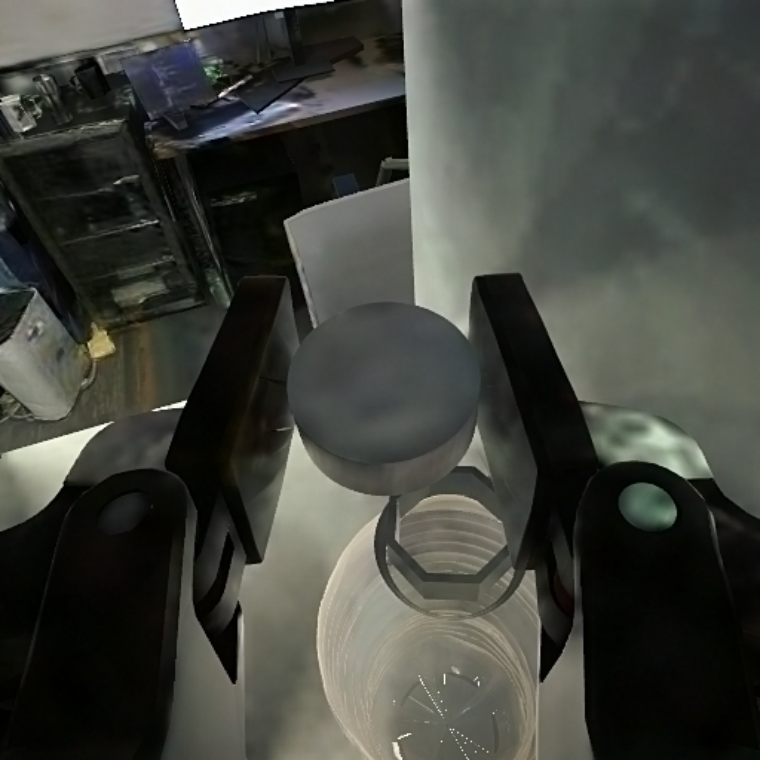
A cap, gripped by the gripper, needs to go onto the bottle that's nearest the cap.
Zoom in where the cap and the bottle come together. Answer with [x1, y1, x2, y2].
[140, 270, 560, 690]
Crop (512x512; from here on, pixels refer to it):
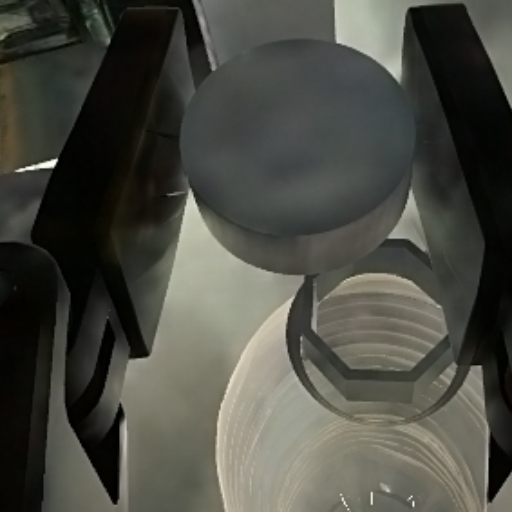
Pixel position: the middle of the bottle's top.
(378, 304)
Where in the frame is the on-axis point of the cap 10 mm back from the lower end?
(296, 131)
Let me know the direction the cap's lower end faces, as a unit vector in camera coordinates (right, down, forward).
[0.07, 0.55, 0.84]
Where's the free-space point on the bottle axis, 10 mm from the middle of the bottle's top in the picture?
(379, 268)
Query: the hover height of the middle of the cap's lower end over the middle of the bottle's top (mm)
17 mm
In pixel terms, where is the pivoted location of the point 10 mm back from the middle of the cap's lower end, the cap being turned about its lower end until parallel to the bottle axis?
(295, 123)
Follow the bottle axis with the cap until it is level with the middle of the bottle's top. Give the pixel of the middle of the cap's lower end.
(310, 241)
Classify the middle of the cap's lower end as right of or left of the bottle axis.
Left
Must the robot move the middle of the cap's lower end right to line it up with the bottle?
Yes
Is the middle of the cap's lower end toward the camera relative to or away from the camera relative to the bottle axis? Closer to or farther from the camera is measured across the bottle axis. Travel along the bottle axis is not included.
Away
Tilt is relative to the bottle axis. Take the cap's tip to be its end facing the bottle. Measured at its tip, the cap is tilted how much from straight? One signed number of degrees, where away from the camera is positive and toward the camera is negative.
+7.3°
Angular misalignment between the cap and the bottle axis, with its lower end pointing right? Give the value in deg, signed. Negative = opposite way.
-0.9
